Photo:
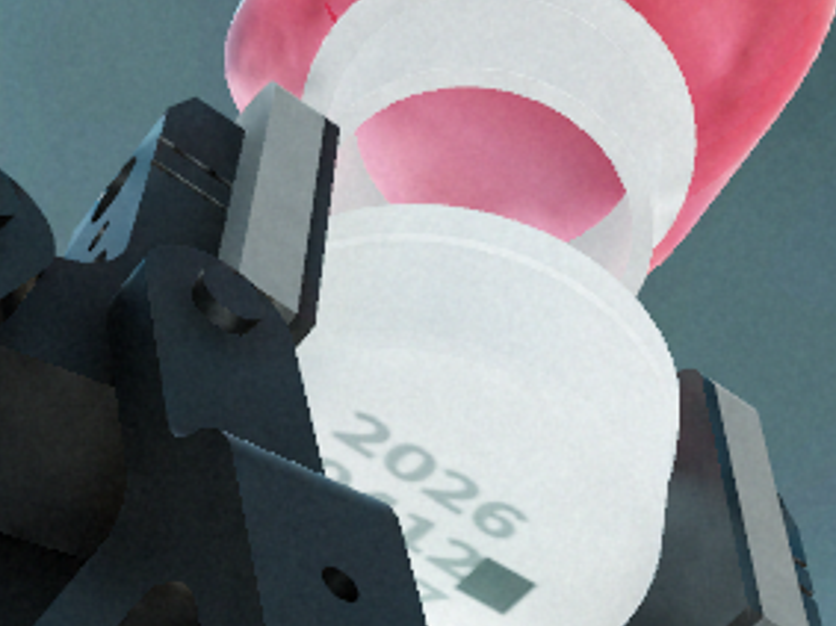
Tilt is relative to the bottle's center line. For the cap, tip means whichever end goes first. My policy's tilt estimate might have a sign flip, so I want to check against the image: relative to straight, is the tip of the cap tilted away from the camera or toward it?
The tip is tilted toward the camera.
